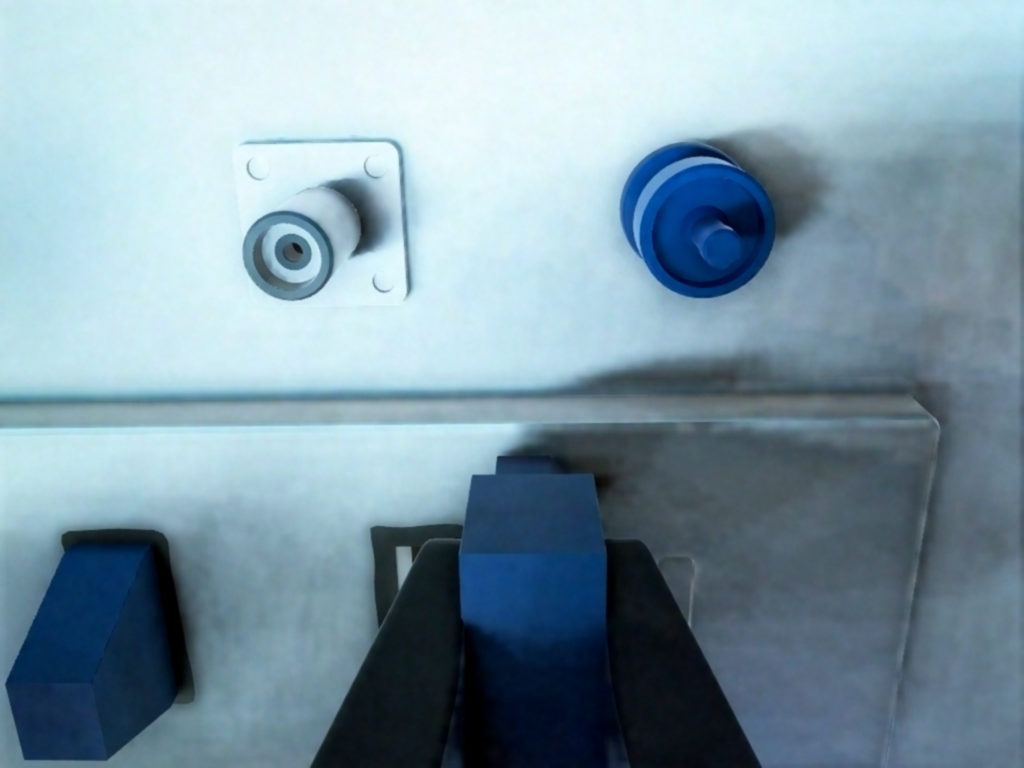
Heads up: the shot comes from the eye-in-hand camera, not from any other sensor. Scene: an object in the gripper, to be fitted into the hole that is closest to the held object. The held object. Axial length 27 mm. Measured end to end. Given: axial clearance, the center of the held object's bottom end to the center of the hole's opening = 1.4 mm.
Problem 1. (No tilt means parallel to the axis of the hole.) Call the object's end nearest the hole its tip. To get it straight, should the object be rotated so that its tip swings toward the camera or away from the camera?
Toward the camera
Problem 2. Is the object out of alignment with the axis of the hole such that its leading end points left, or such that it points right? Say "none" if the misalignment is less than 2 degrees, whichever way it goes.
none
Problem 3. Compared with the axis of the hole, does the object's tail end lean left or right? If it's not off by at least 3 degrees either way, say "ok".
ok
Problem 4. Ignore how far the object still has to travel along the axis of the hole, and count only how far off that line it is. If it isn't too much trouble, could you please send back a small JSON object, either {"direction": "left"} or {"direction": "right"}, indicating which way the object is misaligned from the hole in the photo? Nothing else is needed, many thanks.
{"direction": "right"}
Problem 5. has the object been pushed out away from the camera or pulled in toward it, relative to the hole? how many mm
pulled in toward the camera, 14 mm
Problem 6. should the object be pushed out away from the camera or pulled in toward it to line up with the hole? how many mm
pushed out away from the camera, 14 mm
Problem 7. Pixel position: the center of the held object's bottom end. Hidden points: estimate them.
(533, 525)
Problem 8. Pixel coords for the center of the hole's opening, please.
(442, 615)
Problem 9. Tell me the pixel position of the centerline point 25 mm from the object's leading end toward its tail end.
(533, 656)
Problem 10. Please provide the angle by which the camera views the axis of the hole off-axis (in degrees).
35 degrees
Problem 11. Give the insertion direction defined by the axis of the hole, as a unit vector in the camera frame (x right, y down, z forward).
[0.02, -0.35, 0.94]
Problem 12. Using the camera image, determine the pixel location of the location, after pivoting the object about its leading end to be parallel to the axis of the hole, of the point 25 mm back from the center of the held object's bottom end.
(535, 673)
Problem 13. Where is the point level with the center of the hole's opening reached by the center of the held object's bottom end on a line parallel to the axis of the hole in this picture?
(533, 519)
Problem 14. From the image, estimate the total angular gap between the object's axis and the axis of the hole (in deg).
4 degrees
